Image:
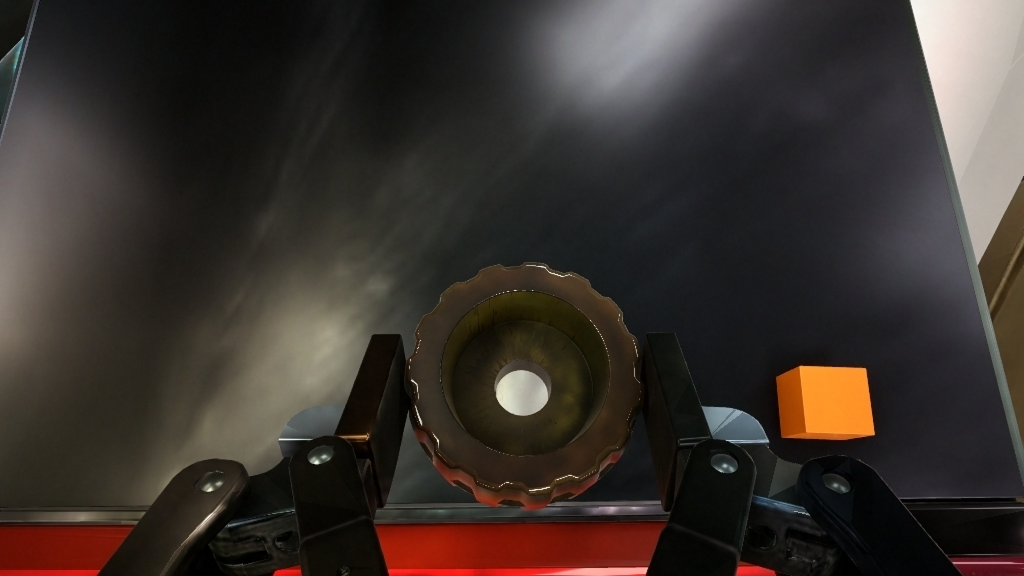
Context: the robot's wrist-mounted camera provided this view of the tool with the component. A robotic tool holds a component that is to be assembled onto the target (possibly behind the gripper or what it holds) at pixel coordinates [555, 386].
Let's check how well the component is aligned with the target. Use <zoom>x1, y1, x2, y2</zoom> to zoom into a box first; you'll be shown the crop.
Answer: <zoom>370, 260, 660, 550</zoom>
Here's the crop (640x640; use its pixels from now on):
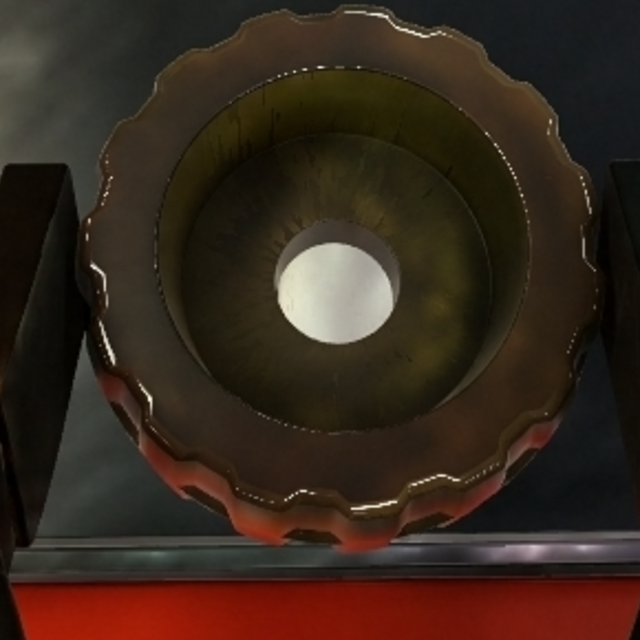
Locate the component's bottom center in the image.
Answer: (334, 302)
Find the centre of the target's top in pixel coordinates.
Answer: (409, 278)
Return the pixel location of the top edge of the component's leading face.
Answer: (332, 81)
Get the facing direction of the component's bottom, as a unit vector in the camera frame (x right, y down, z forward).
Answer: [-0.02, 0.38, 0.93]
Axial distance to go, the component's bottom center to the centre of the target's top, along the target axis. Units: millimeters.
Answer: Can't tell exactly from nearly end-on: roughly 0 to 18 mm. A look from the side would settle it.
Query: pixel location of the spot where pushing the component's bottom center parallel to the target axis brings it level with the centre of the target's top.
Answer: (333, 309)
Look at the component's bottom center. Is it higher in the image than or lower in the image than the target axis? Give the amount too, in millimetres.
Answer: 4.2 mm lower
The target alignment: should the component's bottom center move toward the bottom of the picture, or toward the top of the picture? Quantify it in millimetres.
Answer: 4.2 mm up
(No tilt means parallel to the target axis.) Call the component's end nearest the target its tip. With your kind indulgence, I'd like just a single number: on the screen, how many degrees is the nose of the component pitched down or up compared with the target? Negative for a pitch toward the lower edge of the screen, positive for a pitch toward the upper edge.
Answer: -5°
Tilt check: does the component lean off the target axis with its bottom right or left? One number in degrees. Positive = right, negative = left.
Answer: -1
